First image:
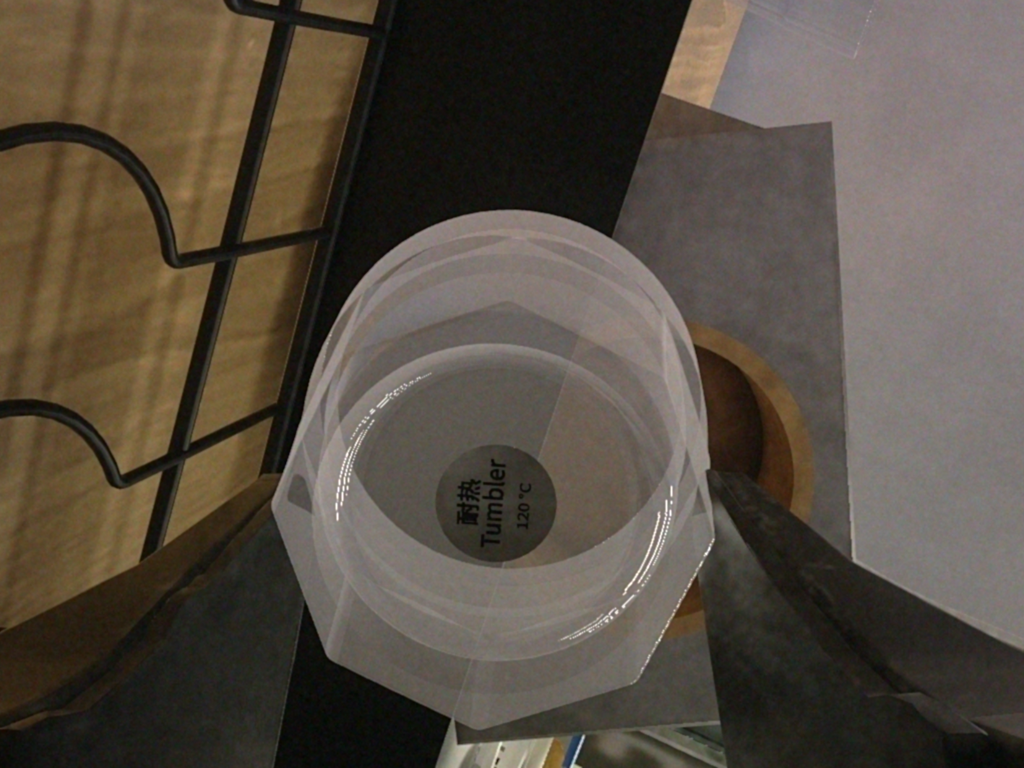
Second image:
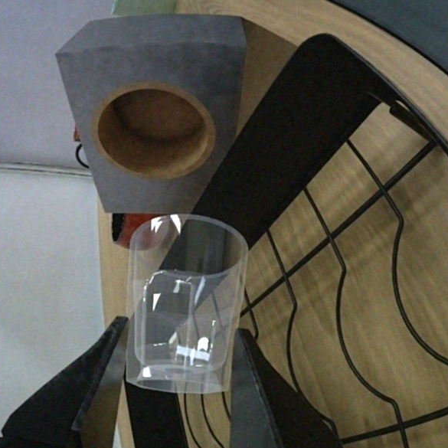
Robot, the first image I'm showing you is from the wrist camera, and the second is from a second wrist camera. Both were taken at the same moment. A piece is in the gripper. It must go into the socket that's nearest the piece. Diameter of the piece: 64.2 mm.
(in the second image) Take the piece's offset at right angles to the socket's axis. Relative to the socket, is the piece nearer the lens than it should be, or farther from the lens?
Farther

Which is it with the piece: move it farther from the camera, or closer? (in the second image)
Move it closer to the camera, 27.6 mm.

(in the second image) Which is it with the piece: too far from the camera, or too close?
Too far from the camera, 27.6 mm.

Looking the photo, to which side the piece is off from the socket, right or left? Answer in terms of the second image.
Right

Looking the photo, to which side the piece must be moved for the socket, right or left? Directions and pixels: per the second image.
Left
